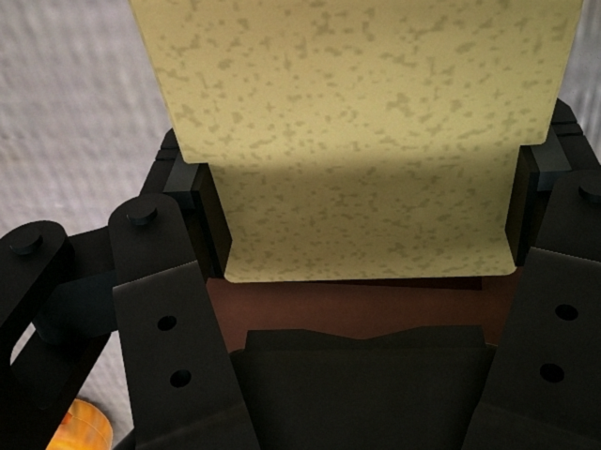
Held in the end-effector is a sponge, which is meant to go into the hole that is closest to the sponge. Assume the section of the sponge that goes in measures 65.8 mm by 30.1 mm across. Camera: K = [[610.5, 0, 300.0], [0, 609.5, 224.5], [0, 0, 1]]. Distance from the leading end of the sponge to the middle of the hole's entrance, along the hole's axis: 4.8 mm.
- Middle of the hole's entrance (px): (349, 240)
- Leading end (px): (365, 232)
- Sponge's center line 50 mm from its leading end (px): (352, 50)
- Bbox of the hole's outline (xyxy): [206, 200, 490, 290]
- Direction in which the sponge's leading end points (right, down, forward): [0.12, 0.67, 0.73]
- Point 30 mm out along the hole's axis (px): (339, 138)
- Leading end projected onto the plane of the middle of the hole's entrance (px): (366, 246)
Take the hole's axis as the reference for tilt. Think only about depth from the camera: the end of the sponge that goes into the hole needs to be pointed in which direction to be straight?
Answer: Toward the camera
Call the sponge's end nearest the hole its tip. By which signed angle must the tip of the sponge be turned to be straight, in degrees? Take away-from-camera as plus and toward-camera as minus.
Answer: -7°
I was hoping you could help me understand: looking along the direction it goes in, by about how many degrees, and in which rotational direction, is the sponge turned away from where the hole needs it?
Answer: 6° counterclockwise
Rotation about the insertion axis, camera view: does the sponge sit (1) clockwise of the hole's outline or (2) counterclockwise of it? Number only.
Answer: 2
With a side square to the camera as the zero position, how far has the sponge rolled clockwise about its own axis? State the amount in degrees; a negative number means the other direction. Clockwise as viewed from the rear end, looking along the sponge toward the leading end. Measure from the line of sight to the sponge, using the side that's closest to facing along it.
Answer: 2
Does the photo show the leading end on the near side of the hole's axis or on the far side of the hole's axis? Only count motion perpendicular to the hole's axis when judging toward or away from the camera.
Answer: Near side
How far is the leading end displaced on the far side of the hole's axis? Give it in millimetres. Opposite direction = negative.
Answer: -3.1
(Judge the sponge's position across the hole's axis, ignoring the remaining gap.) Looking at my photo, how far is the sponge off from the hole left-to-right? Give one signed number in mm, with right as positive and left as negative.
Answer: +4.0 mm
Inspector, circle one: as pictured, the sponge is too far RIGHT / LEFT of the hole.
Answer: Right
